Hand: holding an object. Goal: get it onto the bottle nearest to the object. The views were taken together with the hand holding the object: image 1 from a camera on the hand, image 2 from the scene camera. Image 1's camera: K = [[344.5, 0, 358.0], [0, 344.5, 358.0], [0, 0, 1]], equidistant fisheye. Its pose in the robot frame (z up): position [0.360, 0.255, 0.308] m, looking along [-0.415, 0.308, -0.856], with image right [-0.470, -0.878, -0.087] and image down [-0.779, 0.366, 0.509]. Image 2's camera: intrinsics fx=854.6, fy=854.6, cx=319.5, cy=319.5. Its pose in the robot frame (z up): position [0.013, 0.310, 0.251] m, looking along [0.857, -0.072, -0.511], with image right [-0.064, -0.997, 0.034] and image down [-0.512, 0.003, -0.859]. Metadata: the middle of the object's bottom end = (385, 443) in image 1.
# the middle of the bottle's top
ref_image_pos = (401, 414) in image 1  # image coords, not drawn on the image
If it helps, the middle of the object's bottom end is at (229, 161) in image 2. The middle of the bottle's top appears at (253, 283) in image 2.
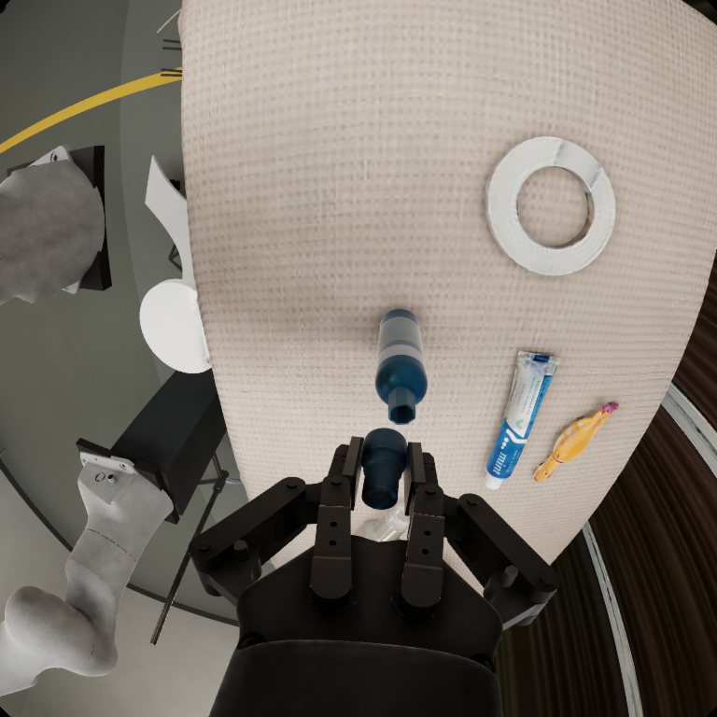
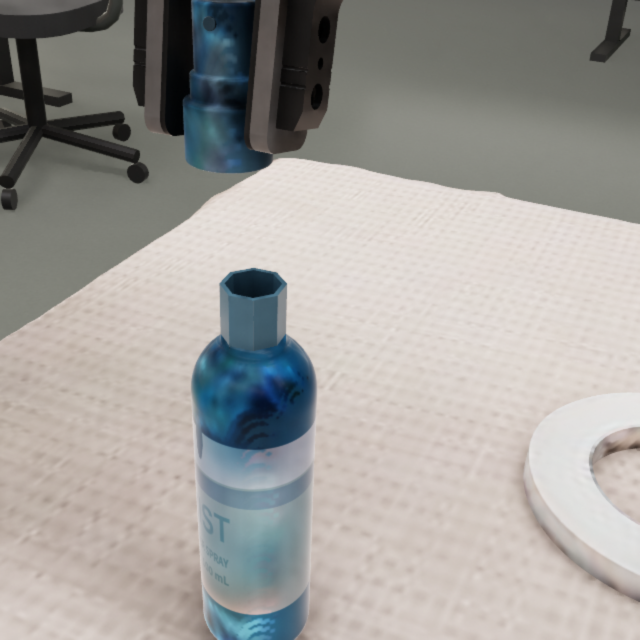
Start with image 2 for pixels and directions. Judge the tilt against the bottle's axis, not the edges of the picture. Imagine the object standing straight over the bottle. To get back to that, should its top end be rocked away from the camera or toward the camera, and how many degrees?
Toward the camera, 3 degrees.

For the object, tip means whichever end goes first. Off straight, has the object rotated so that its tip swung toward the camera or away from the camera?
Toward the camera

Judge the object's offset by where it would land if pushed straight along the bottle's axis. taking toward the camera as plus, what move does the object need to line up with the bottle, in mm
+9.4 mm

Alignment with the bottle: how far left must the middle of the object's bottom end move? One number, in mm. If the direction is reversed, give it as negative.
-6.2

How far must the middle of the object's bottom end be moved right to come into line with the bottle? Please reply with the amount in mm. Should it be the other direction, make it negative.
6.2

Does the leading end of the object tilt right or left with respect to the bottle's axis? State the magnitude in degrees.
left, 1°

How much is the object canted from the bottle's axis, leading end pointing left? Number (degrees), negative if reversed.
1

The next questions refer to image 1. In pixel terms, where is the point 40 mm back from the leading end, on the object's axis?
(381, 497)

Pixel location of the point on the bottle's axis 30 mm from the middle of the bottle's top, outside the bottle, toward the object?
(402, 447)

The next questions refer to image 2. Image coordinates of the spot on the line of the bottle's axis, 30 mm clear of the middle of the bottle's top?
(252, 183)

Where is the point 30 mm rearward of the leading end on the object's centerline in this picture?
(228, 47)

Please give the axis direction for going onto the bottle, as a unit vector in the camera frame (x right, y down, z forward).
[-0.03, 0.86, 0.51]

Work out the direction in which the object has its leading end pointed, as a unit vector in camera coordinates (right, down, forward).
[-0.04, 0.89, 0.46]

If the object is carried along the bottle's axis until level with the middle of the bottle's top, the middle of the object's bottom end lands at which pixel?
(231, 267)

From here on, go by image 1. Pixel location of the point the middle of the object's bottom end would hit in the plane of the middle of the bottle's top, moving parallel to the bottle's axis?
(387, 407)

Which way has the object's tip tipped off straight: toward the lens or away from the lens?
Away from the lens, by 3°.

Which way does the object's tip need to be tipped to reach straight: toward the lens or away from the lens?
Toward the lens, by 3°.
